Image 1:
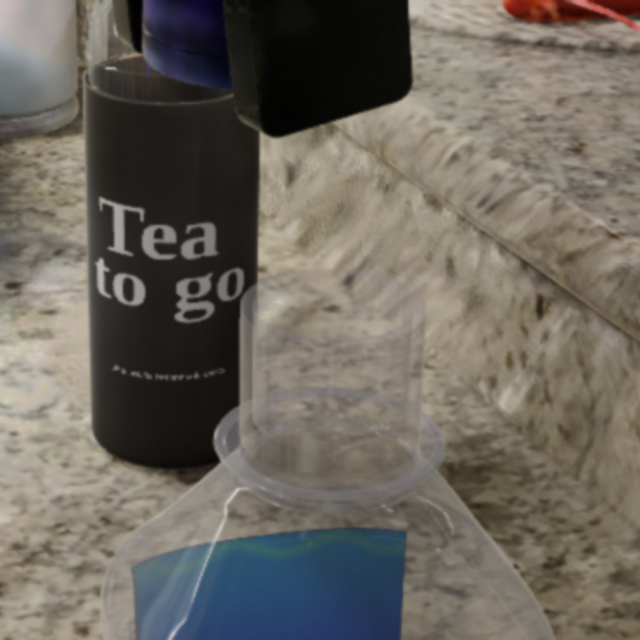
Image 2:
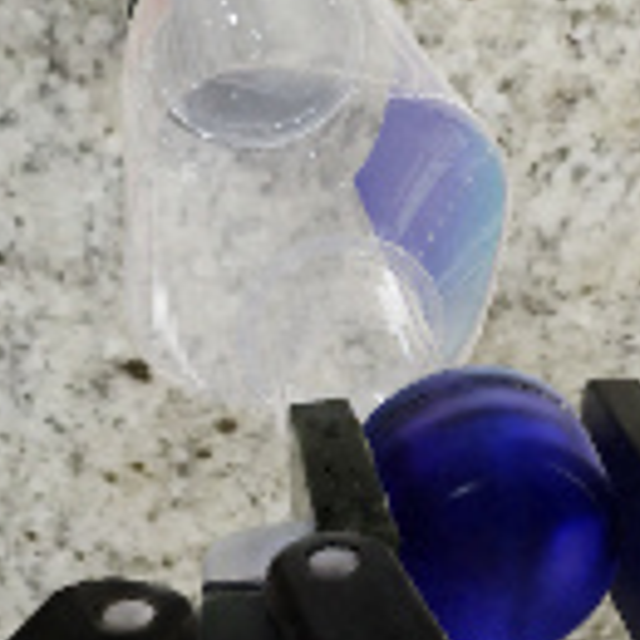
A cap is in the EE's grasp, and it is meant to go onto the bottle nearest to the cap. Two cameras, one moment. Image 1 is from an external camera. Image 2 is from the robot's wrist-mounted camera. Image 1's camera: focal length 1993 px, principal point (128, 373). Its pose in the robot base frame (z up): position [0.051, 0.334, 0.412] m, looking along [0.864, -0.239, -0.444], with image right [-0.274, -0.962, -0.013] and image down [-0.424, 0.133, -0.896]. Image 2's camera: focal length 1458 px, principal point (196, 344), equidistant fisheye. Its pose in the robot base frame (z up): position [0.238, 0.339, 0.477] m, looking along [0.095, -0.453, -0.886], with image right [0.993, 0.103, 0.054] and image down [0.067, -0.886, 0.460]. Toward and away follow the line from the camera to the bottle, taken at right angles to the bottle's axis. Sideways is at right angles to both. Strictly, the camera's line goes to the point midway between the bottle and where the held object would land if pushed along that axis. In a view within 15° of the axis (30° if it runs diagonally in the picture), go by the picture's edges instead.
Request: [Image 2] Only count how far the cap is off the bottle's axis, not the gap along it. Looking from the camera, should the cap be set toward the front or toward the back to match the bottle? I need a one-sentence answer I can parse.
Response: It should be set toward the back.

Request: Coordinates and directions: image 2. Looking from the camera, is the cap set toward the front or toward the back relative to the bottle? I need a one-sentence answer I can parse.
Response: It is set toward the front.

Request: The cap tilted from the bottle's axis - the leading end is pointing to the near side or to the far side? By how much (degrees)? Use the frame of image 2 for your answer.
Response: 0 degrees

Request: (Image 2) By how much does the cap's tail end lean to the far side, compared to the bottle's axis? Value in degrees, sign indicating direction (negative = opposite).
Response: 0
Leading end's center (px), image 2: (466, 476)
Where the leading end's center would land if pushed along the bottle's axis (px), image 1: (256, 295)
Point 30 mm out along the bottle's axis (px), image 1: (341, 93)
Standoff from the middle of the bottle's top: 34.3 mm
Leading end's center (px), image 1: (260, 53)
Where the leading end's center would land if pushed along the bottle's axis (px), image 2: (413, 344)
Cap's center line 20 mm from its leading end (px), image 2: (502, 575)
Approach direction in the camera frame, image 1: [0.01, 0.90, 0.44]
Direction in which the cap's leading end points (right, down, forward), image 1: [0.01, 0.89, 0.45]
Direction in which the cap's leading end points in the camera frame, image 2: [-0.05, -0.46, 0.89]
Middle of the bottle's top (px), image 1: (333, 304)
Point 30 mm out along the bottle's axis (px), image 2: (397, 516)

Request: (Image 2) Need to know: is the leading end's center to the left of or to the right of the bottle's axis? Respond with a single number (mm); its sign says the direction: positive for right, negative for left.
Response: 9.5

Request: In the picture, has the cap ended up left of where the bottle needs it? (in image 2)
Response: No
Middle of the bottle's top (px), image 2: (360, 397)
